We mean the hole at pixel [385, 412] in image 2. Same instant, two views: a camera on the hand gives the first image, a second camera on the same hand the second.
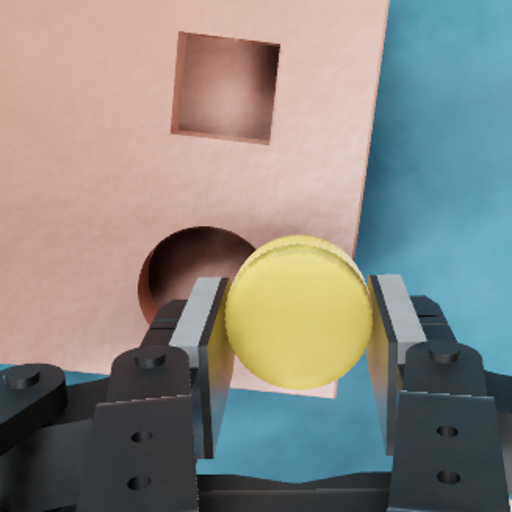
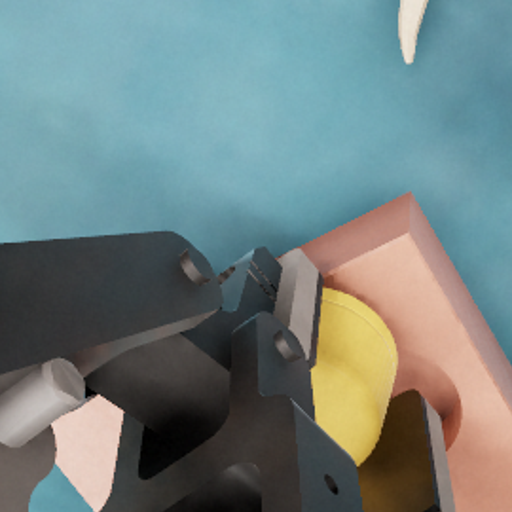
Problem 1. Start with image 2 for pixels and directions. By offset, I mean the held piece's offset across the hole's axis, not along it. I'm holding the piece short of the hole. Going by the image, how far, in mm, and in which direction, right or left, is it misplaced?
14.8 mm, left
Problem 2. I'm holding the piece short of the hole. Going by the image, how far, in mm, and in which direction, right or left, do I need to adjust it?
14.8 mm, right
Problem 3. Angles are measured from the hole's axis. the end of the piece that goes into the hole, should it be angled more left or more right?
left
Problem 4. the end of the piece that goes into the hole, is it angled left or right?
right
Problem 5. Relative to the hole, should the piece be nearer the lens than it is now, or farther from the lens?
Farther
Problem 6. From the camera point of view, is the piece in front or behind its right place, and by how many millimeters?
In front, 16.3 mm
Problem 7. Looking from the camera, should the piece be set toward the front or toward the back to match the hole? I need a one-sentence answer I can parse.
It should be set toward the back.
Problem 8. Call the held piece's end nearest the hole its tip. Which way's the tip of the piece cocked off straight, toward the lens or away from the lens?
Toward
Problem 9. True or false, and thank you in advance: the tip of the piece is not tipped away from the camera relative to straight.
True
